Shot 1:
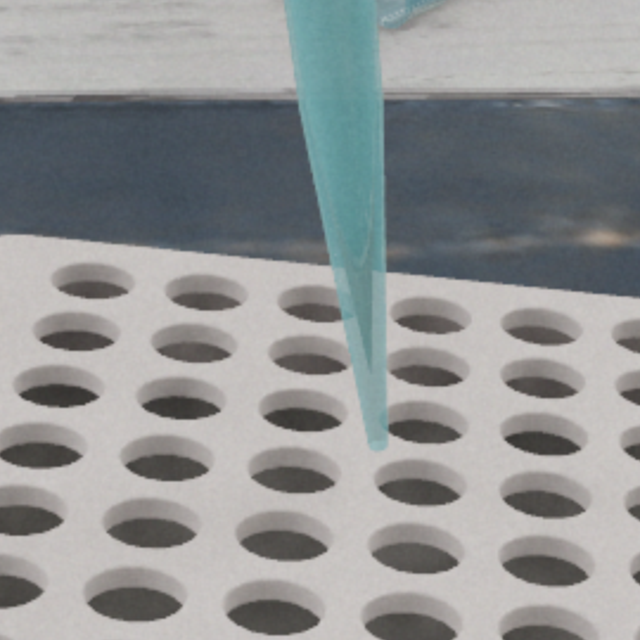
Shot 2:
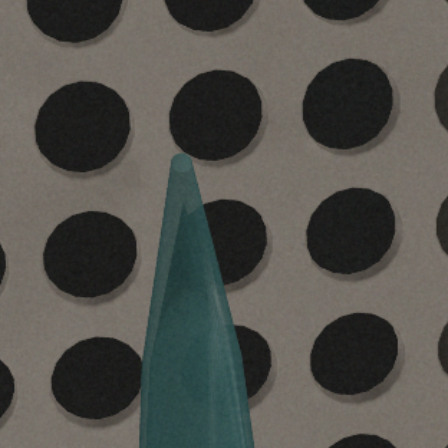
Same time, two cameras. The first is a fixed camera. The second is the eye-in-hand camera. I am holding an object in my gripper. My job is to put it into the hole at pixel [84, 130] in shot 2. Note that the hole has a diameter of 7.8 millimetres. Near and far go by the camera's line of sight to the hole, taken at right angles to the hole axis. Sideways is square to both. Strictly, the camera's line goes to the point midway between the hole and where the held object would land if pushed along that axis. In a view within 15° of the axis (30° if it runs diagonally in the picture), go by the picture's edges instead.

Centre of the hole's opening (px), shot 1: (294, 468)
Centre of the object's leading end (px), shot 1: (378, 445)
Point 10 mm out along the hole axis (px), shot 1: (301, 361)
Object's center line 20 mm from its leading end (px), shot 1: (355, 234)
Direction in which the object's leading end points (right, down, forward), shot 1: [0.05, 0.71, 0.70]
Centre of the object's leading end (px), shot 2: (181, 162)
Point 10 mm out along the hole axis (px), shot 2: (101, 163)
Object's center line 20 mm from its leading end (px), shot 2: (187, 282)
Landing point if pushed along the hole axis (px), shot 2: (172, 149)
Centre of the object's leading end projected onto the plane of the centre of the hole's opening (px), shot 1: (374, 489)
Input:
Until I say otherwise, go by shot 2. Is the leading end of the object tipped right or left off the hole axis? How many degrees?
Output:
12° right
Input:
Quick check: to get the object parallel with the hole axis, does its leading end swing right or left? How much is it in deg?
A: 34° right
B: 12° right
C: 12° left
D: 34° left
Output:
C
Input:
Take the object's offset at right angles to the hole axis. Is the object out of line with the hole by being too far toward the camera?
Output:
No
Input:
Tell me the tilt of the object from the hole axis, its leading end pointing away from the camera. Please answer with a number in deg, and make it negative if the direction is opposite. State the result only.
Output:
-3
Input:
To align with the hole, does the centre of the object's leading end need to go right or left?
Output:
Left
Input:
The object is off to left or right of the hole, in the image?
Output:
Right
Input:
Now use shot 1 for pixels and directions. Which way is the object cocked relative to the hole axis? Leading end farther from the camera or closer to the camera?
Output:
Farther
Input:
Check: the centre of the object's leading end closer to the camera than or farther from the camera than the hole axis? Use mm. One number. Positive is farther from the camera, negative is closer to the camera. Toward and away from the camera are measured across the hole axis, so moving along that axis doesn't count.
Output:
-2.2
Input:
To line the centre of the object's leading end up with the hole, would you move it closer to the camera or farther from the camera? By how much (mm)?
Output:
2.2 mm farther
